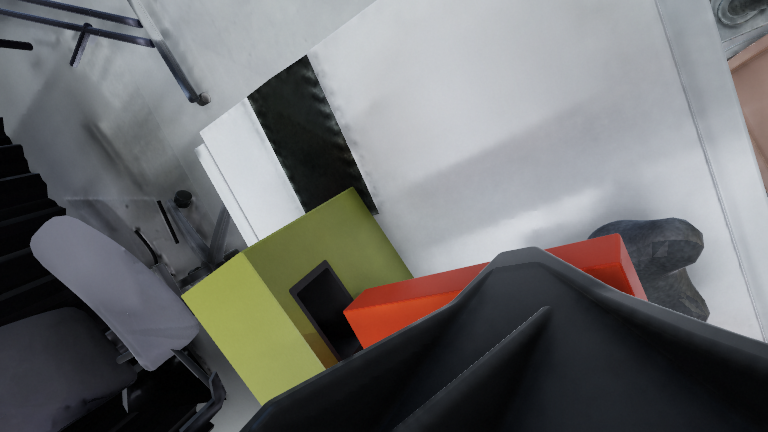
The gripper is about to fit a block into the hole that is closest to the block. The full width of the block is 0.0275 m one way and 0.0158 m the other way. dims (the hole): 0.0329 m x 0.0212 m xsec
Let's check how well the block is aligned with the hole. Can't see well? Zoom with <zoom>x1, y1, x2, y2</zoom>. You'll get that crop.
<zoom>210, 172, 470, 432</zoom>
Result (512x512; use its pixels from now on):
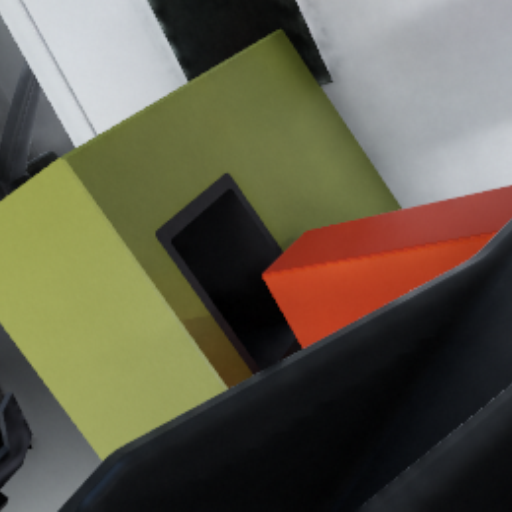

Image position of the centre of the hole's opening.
(247, 277)

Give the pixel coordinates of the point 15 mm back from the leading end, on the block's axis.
(371, 302)

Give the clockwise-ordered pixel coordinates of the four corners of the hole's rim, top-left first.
(169, 240), (230, 187), (315, 310), (266, 379)

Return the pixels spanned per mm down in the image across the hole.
5.0

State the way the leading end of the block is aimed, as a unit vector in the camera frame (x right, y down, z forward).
[-0.73, 0.29, 0.62]

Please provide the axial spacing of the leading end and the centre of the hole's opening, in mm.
9 mm

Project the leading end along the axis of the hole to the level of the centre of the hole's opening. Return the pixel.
(286, 319)

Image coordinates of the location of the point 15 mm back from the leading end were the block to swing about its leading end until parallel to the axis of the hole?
(371, 289)

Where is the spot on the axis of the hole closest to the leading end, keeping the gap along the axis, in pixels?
(276, 265)

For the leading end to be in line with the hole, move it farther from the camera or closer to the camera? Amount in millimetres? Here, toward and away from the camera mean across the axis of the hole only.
closer, 7 mm

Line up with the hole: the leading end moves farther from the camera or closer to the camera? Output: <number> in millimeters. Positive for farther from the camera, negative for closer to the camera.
-7

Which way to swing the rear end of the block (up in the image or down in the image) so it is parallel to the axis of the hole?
up

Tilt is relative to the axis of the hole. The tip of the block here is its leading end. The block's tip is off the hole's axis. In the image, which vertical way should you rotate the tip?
Down

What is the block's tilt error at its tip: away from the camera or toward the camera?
The tip is off by 4.0° away from the camera.

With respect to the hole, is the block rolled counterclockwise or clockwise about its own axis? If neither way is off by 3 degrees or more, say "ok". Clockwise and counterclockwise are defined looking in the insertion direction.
ok
